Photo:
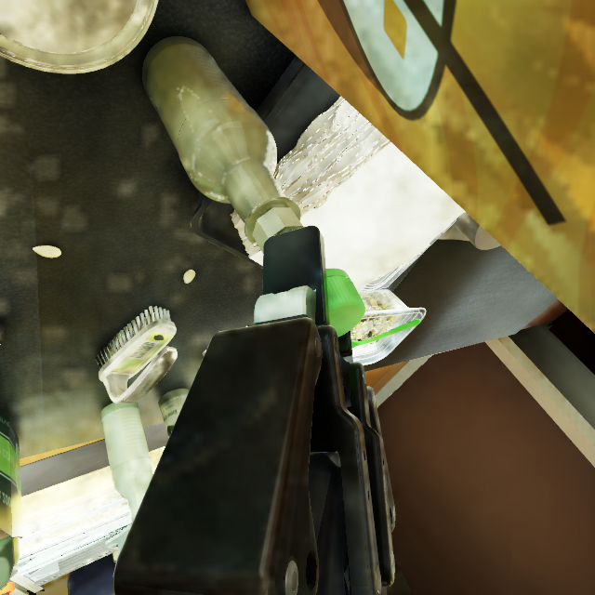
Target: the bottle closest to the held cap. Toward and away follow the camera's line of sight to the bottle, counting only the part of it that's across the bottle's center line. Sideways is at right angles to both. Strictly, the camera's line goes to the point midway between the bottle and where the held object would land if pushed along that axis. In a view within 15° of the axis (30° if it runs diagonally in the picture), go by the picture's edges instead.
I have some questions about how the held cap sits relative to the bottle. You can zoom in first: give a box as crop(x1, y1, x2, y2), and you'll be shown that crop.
crop(240, 190, 390, 340)
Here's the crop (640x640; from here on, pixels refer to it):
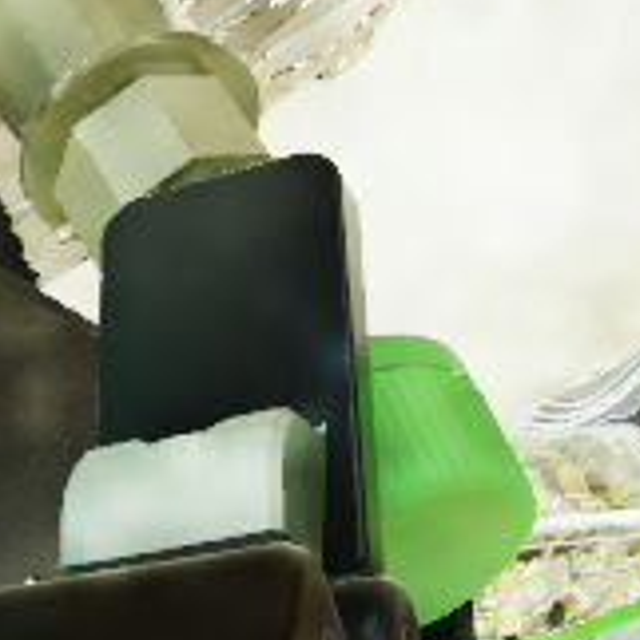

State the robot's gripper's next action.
Tilt the held cap's tail end 6 deg right, pivoting on its leading end. Shift the held cap 0.9 mm closer to the camera. Then push it straight on.

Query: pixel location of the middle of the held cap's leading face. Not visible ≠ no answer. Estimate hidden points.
(331, 430)

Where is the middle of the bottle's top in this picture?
(202, 235)

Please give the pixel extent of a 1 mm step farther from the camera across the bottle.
6.6

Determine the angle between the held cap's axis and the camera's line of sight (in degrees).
60

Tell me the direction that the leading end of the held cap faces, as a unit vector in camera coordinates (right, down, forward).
[-0.35, -0.78, 0.51]

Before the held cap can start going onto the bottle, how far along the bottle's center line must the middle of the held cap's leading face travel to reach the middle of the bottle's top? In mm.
25.8 mm

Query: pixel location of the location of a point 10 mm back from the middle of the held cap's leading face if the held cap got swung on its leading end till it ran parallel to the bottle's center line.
(385, 514)

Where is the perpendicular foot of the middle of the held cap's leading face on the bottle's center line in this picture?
(325, 427)

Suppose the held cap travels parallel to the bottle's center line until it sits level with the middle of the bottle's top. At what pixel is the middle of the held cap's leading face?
(208, 239)
